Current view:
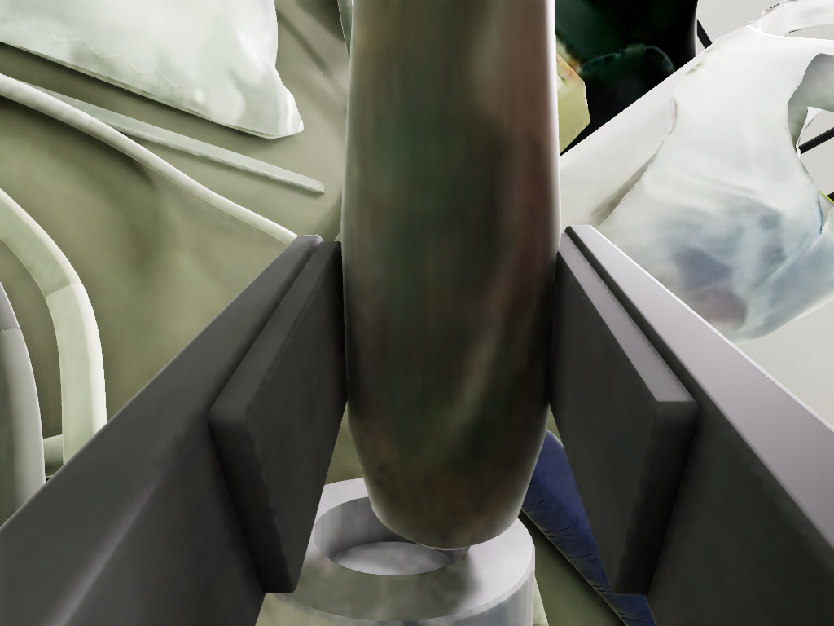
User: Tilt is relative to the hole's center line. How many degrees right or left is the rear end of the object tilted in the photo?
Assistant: 2° left.

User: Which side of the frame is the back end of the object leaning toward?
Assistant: Left

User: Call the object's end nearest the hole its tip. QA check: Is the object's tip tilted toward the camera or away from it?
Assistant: The tip is tilted 15° away from the camera.

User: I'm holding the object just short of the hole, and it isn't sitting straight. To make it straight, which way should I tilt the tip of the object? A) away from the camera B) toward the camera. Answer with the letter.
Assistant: B

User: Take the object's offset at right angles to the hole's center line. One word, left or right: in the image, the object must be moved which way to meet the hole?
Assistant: left

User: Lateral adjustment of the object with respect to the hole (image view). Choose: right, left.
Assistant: Left

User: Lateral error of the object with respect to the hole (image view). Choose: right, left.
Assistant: Right

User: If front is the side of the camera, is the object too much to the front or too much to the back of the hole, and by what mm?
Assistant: Too much to the front, 3.2 mm.

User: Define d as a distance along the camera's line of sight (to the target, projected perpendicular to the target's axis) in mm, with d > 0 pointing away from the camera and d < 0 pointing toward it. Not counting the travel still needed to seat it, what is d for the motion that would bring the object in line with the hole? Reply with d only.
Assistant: 3.2
